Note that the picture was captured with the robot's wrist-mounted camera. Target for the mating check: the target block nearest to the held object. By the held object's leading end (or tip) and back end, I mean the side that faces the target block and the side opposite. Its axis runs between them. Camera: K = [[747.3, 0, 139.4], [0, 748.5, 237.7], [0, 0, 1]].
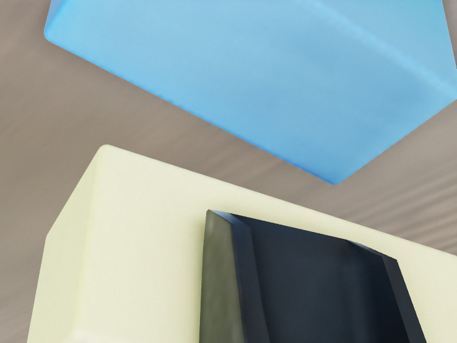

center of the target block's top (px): (254, 68)
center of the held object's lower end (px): (248, 243)
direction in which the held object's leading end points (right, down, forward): [0.09, -0.86, 0.51]
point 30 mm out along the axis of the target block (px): (252, 222)
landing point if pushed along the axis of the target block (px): (249, 155)
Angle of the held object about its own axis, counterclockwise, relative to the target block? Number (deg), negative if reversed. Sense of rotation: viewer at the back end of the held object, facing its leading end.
8.6
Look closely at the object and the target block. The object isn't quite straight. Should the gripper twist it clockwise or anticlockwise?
clockwise
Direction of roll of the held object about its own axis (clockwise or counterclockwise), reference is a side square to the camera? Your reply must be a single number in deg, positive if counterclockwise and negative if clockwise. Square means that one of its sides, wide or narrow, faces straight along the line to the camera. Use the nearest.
-28.3
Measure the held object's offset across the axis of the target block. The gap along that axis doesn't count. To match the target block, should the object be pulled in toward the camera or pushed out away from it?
Pulled in
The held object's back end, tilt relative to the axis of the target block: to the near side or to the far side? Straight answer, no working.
far side
